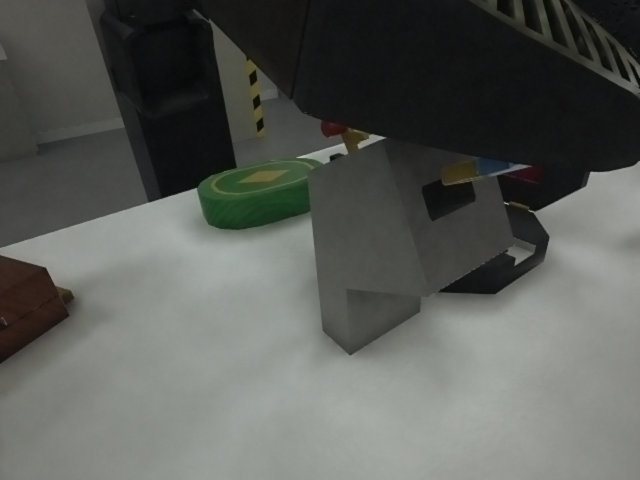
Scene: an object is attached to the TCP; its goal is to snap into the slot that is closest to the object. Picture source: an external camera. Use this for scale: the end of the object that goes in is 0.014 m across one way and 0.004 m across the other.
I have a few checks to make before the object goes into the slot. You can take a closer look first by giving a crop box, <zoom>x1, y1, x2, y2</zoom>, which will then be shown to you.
<zoom>350, 100, 520, 270</zoom>
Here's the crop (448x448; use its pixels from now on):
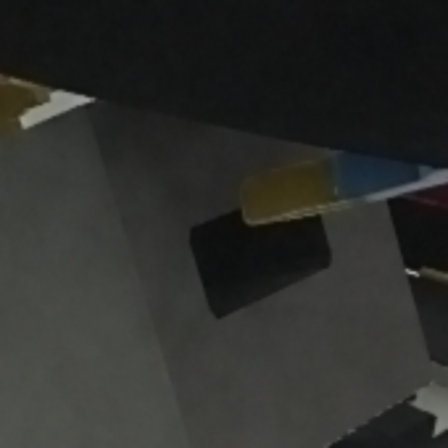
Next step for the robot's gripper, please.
Roll the object 10° anticlockwise, as seen from its back end. Shift the object 4.4 mm toward the bottom of the picture and 4.2 mm further from the camera. Then guide it straight in.
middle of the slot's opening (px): [263, 248]
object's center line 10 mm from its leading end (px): [349, 179]
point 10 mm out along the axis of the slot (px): [345, 232]
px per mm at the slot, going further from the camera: 6.7
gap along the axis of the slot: 4.5 mm
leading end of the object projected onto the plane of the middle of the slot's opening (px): [227, 211]
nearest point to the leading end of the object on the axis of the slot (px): [299, 241]
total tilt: 1°
